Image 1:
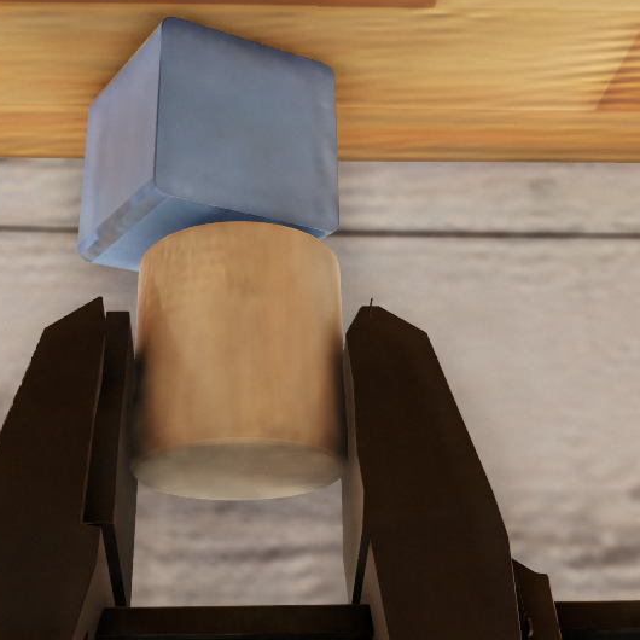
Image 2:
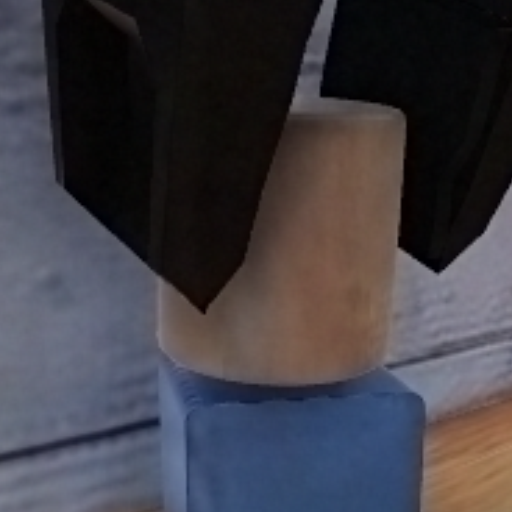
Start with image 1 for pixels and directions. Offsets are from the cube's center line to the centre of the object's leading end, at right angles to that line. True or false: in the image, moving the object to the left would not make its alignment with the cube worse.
True
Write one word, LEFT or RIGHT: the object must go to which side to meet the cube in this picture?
LEFT
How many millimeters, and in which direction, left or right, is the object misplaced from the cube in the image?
5.2 mm, right
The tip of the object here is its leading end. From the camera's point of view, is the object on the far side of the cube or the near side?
The near side
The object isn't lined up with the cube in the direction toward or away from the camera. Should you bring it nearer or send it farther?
Farther
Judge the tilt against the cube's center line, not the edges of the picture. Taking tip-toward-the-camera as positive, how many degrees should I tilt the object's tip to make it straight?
4.7 degrees
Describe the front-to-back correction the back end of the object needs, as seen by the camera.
Leaning away from the camera
